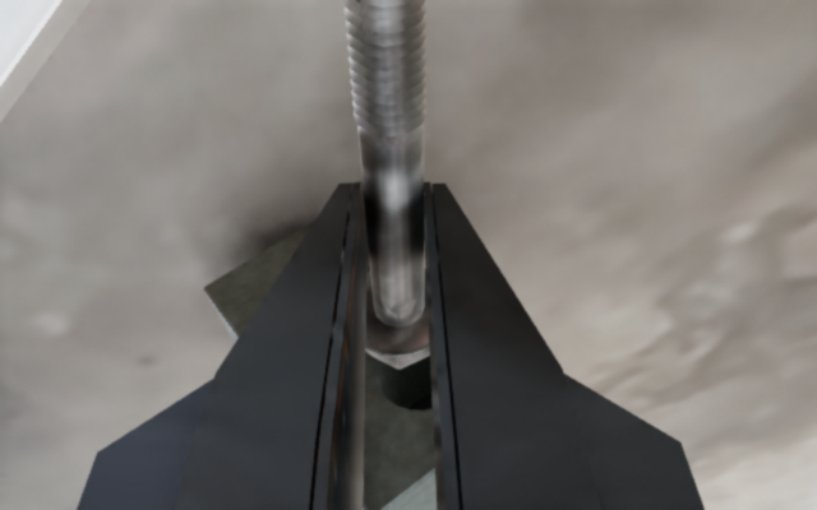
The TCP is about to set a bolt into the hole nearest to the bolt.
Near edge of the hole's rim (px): (436, 407)
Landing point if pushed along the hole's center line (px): (426, 422)
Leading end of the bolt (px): (400, 336)
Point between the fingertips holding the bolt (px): (394, 193)
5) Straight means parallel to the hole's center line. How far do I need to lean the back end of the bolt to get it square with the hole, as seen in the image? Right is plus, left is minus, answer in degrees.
-9°
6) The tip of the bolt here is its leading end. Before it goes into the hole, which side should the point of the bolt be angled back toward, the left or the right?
It should be angled back toward the right.
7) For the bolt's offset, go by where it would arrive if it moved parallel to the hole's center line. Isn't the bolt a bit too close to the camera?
Yes
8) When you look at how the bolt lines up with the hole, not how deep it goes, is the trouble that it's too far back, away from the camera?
No
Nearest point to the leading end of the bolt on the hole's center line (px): (398, 279)
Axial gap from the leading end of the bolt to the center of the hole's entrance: 18.3 mm
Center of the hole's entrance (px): (423, 367)
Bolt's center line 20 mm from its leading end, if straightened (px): (359, 204)
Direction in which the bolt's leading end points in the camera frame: [0.01, 0.67, 0.75]
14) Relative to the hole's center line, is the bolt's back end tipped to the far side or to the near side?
Near side
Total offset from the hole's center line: 8.7 mm
